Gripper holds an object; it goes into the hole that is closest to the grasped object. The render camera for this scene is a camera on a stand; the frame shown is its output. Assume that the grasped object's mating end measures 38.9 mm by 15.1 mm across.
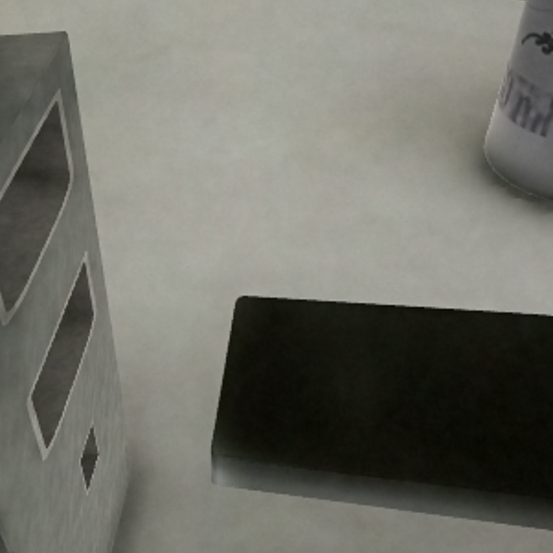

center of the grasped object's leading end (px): (222, 390)
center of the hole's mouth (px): (67, 353)
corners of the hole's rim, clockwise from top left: (84, 259), (95, 320), (47, 455), (30, 396)
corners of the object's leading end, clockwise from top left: (235, 293), (233, 336), (209, 488), (209, 455)
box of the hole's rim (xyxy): [30, 259, 95, 455]
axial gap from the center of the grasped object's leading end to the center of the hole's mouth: 31.3 mm
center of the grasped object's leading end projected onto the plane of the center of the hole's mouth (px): (78, 379)
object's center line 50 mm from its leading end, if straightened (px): (491, 409)

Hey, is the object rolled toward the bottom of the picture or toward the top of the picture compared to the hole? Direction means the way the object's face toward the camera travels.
down

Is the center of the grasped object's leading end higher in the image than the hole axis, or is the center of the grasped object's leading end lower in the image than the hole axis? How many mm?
lower, 5.3 mm

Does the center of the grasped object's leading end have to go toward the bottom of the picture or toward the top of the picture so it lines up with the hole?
up

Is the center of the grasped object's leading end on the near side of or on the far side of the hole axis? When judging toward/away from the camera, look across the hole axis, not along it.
far side

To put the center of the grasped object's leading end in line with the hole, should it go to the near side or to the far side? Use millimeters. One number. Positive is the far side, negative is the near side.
-9.6

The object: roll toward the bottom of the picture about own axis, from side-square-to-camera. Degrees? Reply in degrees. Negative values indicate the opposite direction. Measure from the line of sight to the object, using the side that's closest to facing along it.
-33
